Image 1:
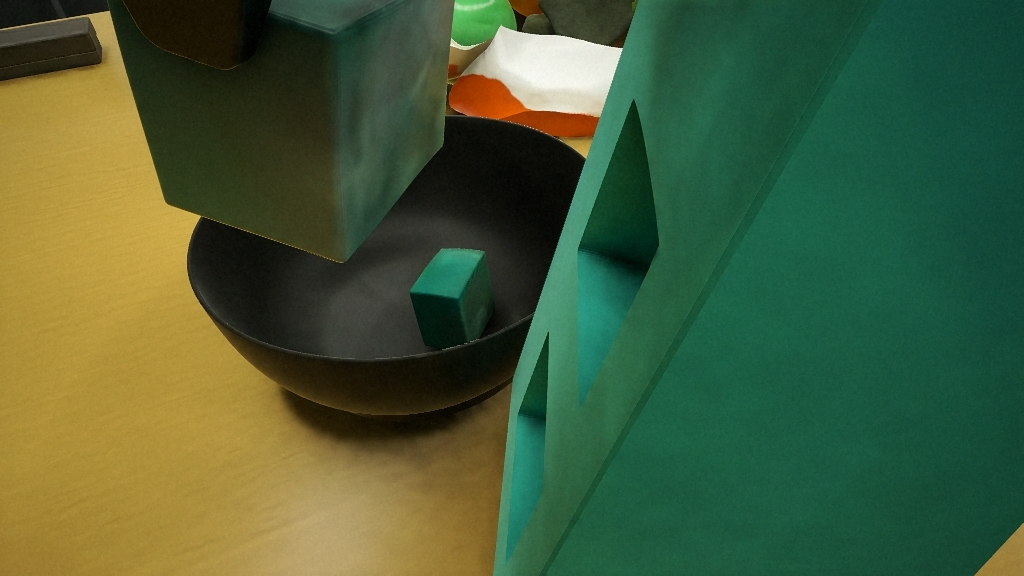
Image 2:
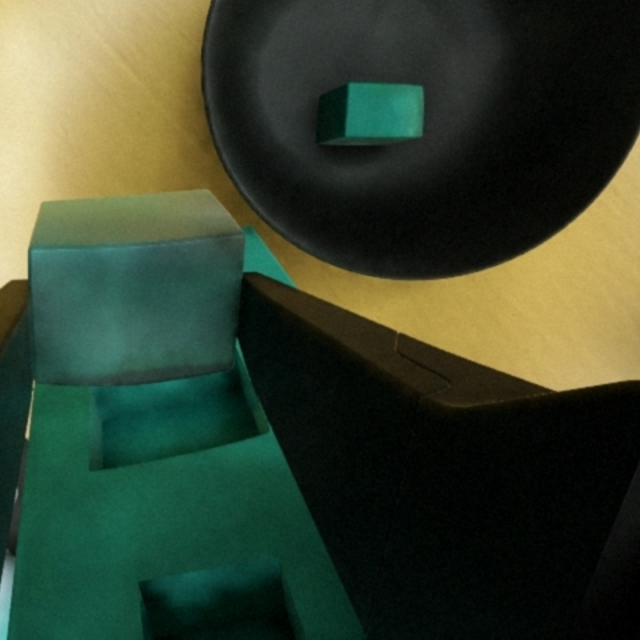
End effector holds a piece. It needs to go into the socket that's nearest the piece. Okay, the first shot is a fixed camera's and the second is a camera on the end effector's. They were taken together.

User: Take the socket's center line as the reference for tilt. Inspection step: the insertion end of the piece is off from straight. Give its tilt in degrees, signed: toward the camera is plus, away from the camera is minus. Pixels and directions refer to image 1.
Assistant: 11°
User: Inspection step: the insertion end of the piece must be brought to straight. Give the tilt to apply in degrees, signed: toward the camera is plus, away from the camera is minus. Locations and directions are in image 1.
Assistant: -11°
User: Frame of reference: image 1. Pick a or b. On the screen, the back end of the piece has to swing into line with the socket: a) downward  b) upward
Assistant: a
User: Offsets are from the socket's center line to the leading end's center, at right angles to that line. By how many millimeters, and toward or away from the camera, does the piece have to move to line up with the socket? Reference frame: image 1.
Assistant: 16 mm away from the camera.
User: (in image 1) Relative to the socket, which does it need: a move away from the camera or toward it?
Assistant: away
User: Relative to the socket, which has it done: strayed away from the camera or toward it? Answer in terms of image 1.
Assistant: toward
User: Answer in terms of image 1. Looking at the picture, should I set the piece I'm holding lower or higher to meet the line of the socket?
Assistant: lower
